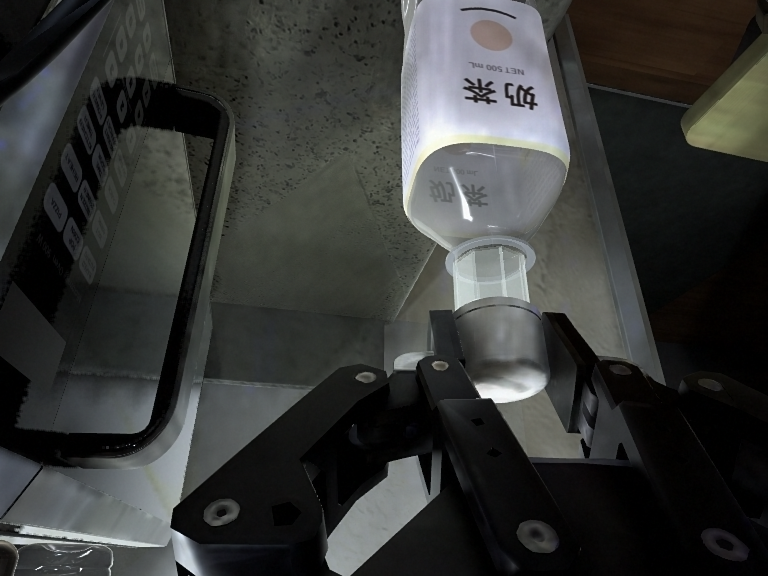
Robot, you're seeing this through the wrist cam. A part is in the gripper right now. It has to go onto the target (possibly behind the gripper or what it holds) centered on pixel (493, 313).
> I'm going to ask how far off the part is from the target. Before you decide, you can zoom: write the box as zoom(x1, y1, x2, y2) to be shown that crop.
zoom(420, 270, 570, 420)
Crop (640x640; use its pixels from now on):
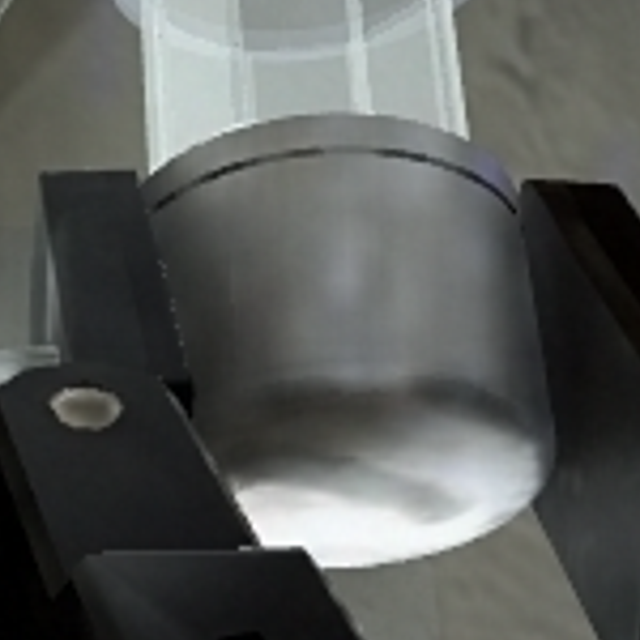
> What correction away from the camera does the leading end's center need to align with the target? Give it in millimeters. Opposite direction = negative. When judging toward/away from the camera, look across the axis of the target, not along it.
+2.5
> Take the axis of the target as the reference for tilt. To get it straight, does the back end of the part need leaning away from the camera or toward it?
Away from the camera
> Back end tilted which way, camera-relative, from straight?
Toward the camera.
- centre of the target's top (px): x=311, y=186
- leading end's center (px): x=315, y=223
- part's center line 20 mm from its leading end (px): x=338, y=458
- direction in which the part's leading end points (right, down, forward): [0.04, -0.82, 0.58]
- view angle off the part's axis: 59°
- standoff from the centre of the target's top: 4.4 mm
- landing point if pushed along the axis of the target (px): x=310, y=173
